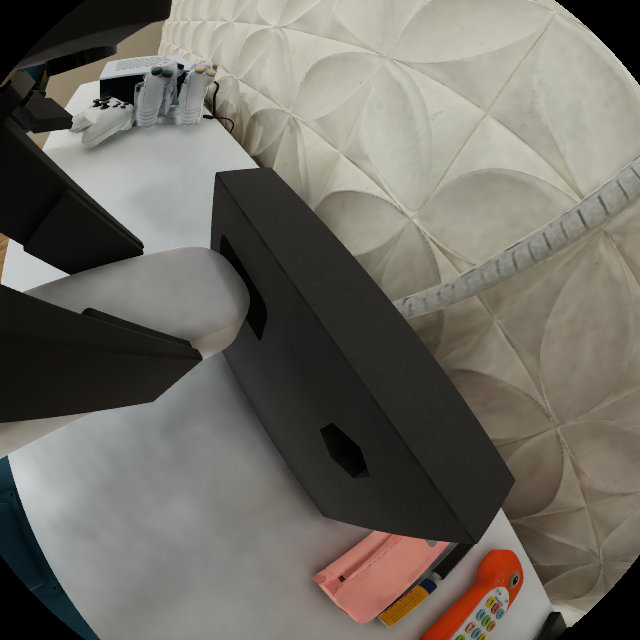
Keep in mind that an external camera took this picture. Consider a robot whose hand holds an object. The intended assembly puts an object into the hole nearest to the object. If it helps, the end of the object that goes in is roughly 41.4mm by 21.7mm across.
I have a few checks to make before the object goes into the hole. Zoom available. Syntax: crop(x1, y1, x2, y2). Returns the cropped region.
crop(60, 170, 290, 400)
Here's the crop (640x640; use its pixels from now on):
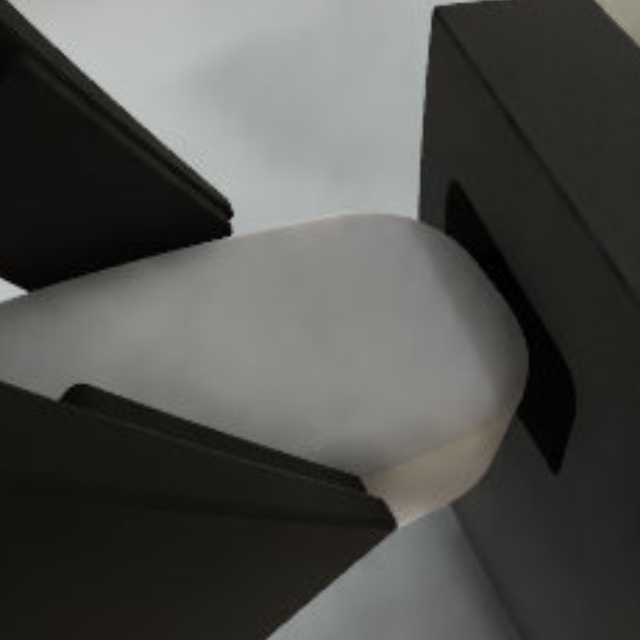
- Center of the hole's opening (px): (498, 322)
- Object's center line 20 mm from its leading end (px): (364, 361)
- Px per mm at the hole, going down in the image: 6.6
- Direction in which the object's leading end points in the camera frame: [0.61, -0.31, 0.73]
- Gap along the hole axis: 2.8 mm
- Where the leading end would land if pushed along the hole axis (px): (497, 319)
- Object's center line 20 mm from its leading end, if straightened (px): (355, 365)
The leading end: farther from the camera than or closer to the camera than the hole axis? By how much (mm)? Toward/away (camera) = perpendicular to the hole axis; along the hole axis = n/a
0.0 mm
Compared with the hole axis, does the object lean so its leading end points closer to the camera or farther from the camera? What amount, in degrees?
15° farther
